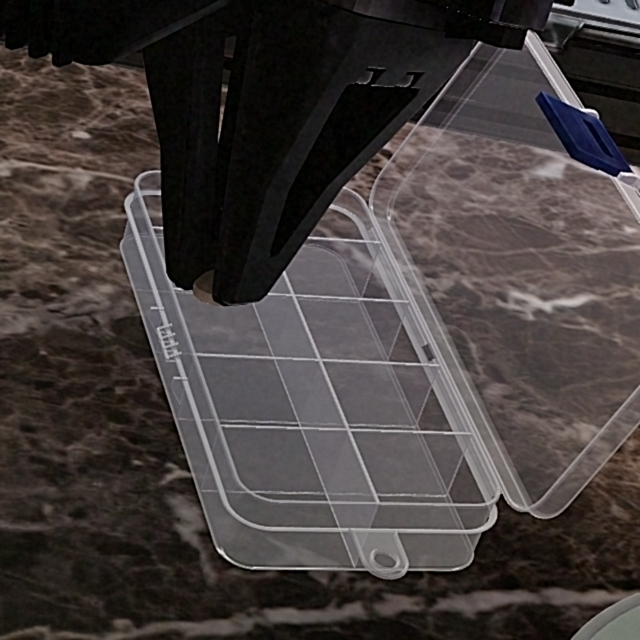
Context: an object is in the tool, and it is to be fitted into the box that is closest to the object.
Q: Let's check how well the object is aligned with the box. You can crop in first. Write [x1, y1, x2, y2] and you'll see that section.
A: [90, 190, 420, 520]
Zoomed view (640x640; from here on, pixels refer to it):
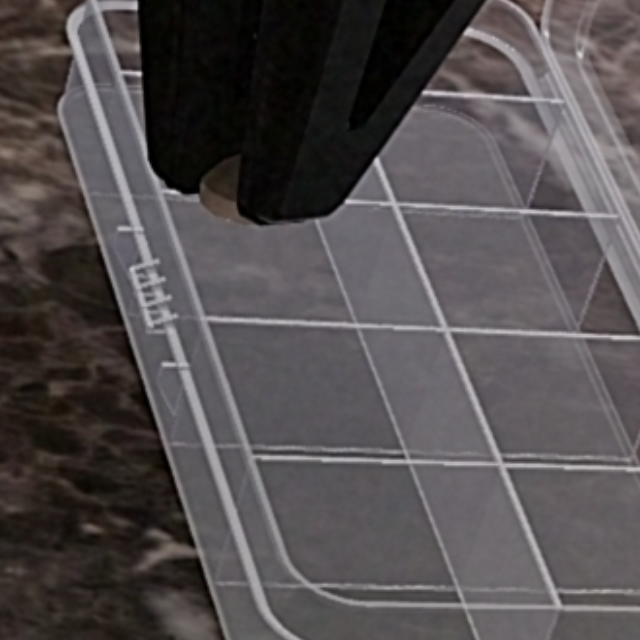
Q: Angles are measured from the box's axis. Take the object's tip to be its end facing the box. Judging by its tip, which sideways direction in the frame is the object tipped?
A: Right
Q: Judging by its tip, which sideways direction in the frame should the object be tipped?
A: Left
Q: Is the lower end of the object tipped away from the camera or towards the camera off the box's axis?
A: Towards
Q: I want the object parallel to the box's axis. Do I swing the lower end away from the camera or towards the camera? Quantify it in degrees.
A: 4° away
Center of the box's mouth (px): (301, 259)
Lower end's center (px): (246, 209)
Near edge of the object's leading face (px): (238, 234)
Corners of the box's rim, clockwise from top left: (162, 193), (392, 205), (442, 327), (204, 316)
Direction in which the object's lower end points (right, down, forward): [-0.13, 0.85, 0.51]
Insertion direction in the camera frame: [-0.26, 0.79, 0.56]
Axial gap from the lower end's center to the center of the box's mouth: 4.8 mm
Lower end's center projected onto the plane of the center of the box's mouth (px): (237, 241)
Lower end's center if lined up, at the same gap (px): (310, 228)
